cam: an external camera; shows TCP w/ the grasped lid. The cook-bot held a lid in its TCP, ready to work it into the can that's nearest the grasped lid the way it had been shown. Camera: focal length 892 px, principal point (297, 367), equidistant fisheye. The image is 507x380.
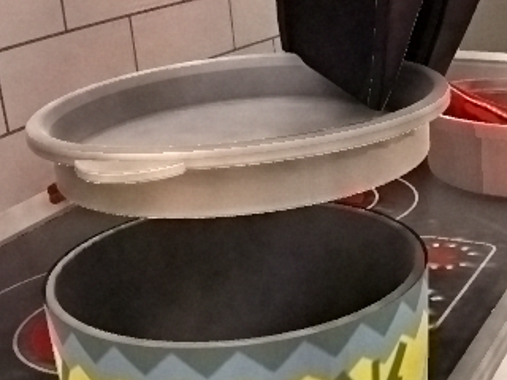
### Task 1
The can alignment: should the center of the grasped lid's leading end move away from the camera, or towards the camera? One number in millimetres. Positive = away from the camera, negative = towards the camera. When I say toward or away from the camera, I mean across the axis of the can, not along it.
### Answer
0.3
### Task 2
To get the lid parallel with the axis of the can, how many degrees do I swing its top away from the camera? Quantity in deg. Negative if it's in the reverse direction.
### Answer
1
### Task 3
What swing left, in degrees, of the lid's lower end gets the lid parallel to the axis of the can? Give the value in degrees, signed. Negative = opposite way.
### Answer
1
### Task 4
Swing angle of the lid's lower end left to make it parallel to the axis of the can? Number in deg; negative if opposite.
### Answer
1
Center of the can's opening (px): (233, 258)
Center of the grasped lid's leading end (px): (241, 152)
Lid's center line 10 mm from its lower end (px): (235, 90)
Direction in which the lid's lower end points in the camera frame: [0.08, 0.86, 0.50]
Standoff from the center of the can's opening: 17.6 mm
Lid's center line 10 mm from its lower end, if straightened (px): (236, 90)
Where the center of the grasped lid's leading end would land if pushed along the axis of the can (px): (251, 257)
